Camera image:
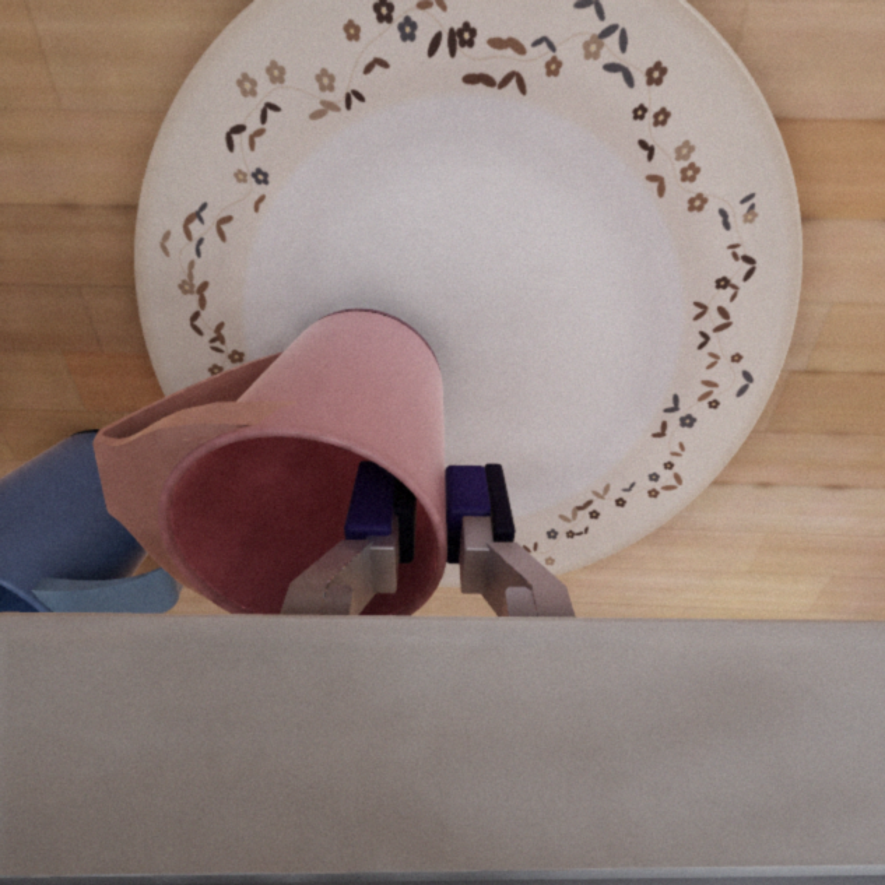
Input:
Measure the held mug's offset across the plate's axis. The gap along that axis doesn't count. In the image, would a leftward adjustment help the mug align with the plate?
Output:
No

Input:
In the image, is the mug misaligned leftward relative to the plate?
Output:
Yes

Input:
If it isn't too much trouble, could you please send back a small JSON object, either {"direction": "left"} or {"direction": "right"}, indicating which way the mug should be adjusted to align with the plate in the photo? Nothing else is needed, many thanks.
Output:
{"direction": "right"}

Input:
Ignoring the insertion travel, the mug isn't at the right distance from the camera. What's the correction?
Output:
Bring it closer to the camera.

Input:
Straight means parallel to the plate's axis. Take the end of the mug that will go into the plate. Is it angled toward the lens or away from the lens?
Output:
Toward the lens

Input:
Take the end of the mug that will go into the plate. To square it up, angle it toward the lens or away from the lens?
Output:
Away from the lens

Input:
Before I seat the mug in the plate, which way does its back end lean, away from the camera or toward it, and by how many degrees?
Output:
Away from the camera, by 2 degrees.
